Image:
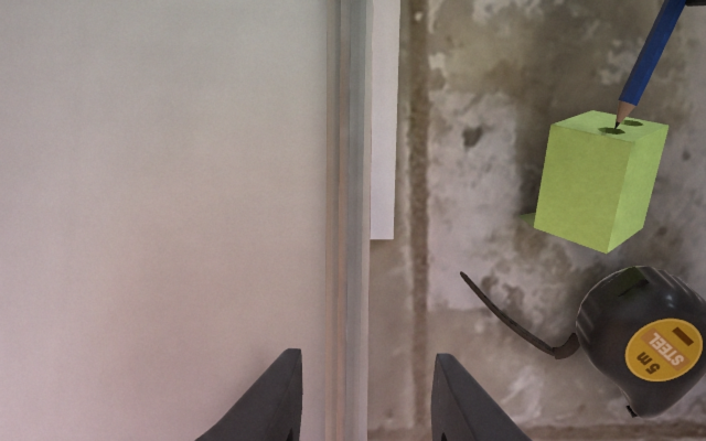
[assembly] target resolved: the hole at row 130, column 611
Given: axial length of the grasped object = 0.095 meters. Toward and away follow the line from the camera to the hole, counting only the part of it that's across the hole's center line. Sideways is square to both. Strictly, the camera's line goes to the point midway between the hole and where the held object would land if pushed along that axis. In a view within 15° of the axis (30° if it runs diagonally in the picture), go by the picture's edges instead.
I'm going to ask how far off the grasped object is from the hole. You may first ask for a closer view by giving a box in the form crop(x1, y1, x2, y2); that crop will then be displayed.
crop(570, 40, 690, 160)
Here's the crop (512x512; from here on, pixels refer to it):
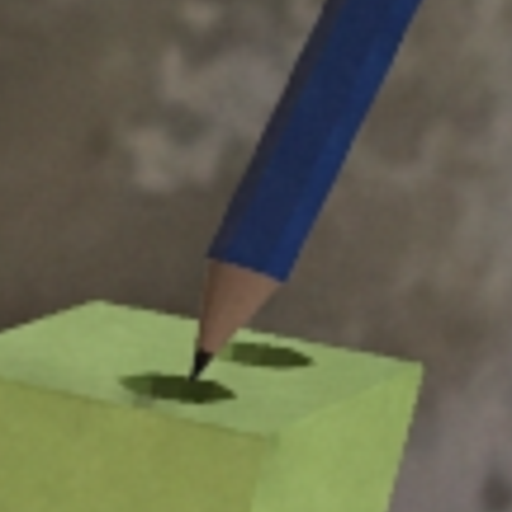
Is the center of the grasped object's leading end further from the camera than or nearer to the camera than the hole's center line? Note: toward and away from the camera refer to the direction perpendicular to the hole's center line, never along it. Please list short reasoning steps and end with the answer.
Leading end at (191, 381), hole at (176, 388)
Gap along the axis ≈ 2.6 mm
Pushed straight in, it lands at (185, 408)
Its miss has a component of 18.7 px nearer to the camera
Scale that way ≈ 2.59 px/mm
Offset = 18.7 / 2.59 = 7.2 mm
=> Nearer
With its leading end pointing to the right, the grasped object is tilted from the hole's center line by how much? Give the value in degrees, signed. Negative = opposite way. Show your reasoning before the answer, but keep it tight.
Leading end at (191, 381)
30 mm back along its center line: (340, 70)
If it were straight, that would be at (262, 56)
The difference has a component of 80.5 px to the right
At about 12.23 px/mm, that's 80.5 / 12.23 = 6.6 mm
Its tail end leans asin(6.6 / 30) = 13° that way, so its leading end points to the left
=> -13
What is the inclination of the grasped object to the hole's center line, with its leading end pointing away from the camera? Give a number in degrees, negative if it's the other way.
-14
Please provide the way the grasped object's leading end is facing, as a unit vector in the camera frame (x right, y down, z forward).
[-0.31, 0.90, 0.29]
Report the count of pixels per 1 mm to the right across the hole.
11.1
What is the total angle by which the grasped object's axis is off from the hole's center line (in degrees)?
18°
